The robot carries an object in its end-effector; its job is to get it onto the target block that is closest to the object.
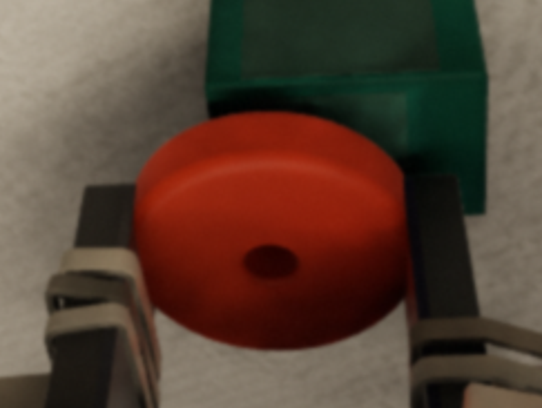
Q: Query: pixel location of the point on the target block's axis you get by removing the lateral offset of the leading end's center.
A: (350, 186)
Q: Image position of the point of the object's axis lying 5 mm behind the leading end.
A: (271, 237)
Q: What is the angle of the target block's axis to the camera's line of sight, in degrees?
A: 46
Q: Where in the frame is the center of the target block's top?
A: (349, 160)
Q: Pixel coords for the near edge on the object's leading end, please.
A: (267, 104)
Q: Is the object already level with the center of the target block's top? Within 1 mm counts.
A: No
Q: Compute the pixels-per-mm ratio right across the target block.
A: 7.8
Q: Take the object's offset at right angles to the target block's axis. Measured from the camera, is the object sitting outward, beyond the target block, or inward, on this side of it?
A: Outward
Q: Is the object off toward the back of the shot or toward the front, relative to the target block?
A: Toward the back
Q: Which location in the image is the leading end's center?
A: (272, 207)
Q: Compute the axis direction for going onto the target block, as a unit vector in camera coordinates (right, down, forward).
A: [0.06, -0.59, 0.81]
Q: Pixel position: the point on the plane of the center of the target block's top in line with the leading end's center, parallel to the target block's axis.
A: (272, 181)
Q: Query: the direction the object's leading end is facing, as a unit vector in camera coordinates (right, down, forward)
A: [0.07, -0.58, 0.81]
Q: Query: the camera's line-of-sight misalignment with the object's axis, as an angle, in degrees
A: 48
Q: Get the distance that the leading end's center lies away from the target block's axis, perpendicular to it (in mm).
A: 11
